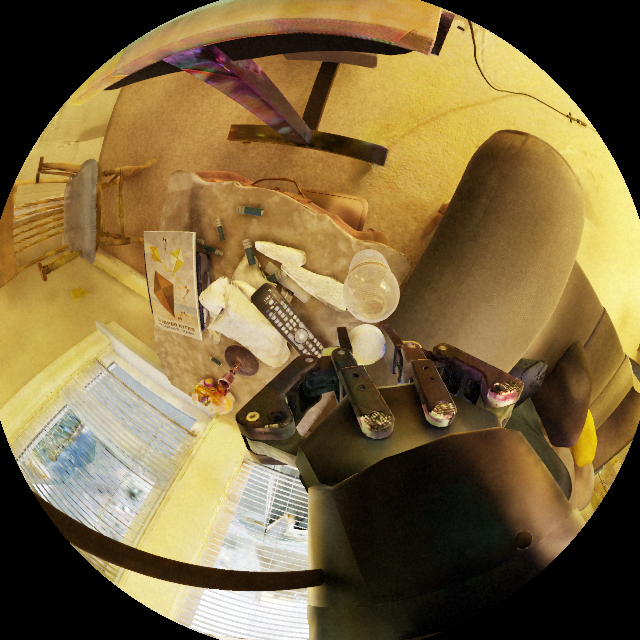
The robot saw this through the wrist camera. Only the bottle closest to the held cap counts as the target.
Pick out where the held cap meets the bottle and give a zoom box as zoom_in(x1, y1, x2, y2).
zoom_in(310, 260, 410, 360)
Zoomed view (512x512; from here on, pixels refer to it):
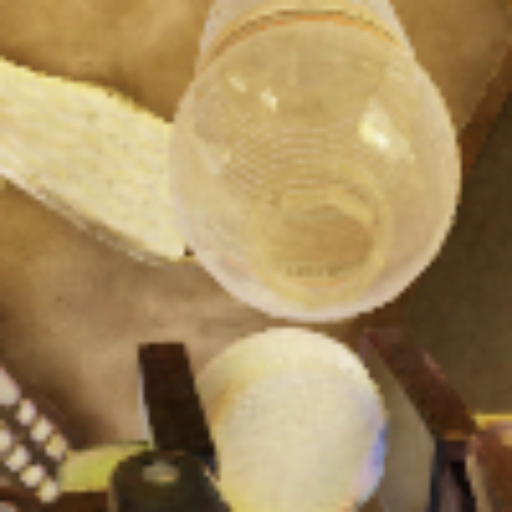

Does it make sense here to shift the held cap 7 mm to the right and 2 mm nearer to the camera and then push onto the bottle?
Not yet. Swing the held cap's rear end 12° to the left and 5° further from the camera, pivoting on its leading end. Then make that move, and guide it straight on.
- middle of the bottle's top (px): (319, 256)
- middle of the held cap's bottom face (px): (279, 421)
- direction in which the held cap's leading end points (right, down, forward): [-0.01, -0.35, 0.94]
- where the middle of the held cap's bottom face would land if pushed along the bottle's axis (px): (281, 269)
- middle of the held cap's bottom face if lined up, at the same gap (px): (328, 405)
